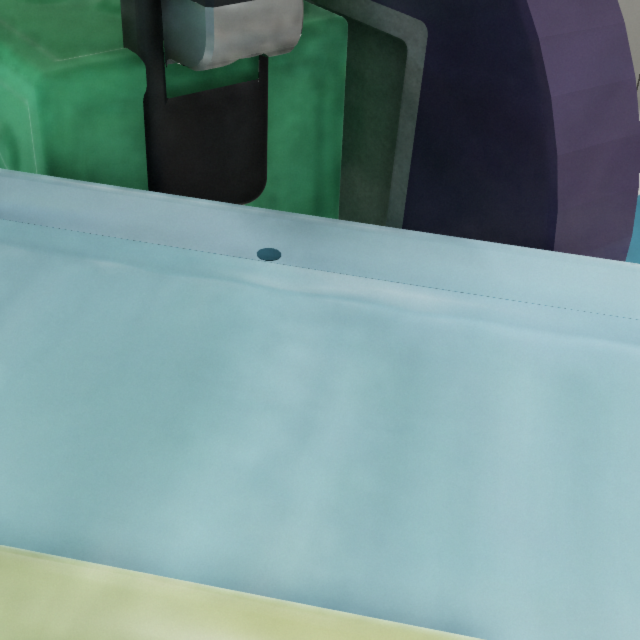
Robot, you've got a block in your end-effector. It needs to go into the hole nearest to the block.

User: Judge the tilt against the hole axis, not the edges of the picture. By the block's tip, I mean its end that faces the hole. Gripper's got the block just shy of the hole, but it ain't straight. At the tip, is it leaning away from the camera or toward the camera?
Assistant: Toward

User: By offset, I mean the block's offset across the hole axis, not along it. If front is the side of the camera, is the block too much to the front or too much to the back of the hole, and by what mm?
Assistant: Too much to the back, 3.3 mm.

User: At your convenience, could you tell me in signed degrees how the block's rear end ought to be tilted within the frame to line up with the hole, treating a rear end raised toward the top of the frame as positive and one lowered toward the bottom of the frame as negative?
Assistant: +2°

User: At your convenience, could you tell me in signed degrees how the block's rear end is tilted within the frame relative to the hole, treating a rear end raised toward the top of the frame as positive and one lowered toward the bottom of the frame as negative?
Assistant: -2°

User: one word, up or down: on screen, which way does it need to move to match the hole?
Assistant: down
